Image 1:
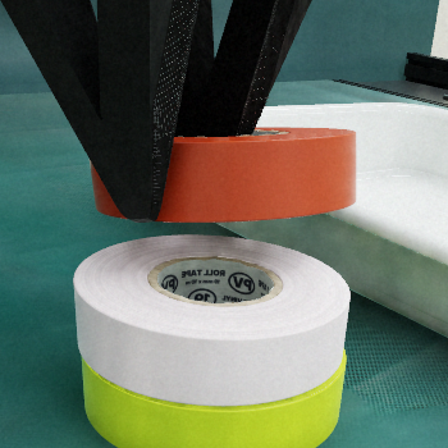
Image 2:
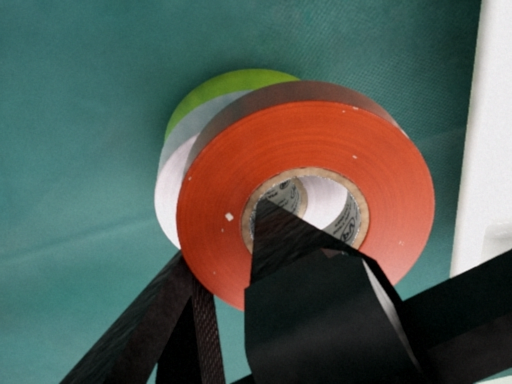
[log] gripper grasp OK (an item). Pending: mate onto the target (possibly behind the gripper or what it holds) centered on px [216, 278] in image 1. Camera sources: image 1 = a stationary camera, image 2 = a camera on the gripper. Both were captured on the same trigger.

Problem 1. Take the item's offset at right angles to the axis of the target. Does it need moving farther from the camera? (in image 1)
No.

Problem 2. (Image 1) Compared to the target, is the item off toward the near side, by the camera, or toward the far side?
Toward the far side, 21.4 mm.

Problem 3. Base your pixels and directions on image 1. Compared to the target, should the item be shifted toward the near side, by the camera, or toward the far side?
Toward the near side, 21.4 mm.

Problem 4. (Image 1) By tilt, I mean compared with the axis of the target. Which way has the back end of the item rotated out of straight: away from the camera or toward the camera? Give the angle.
Away from the camera, 9°

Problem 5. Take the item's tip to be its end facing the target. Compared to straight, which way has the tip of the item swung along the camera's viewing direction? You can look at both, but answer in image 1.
Toward the camera

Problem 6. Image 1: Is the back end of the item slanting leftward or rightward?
It slants leftward.

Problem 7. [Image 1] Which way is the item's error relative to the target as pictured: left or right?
Right

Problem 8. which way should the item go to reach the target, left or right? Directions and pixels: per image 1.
left
